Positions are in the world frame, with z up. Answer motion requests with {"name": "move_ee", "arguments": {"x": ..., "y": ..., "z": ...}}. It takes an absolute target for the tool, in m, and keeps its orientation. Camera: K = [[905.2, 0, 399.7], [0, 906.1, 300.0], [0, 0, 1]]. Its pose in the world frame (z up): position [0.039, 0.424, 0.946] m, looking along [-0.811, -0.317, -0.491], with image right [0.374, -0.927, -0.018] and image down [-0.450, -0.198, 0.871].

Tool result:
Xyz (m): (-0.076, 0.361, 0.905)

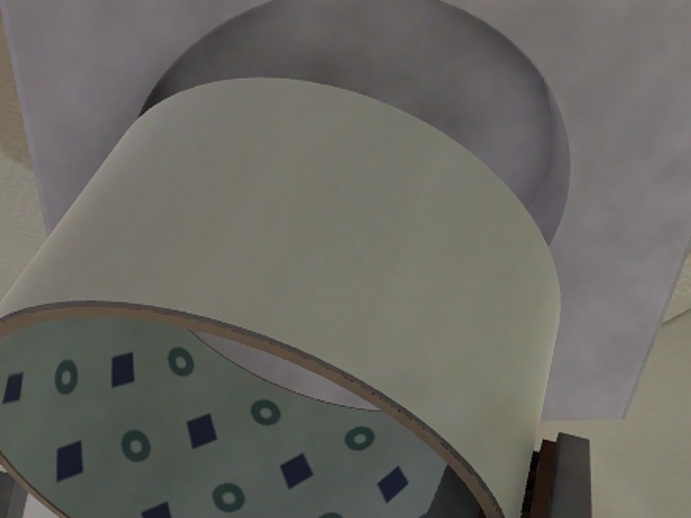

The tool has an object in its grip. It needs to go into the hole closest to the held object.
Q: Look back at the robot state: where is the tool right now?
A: (-0.076, 0.361, 0.905)

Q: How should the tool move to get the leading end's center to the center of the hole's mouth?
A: {"name": "move_ee", "arguments": {"x": -0.085, "y": 0.354, "z": 0.882}}
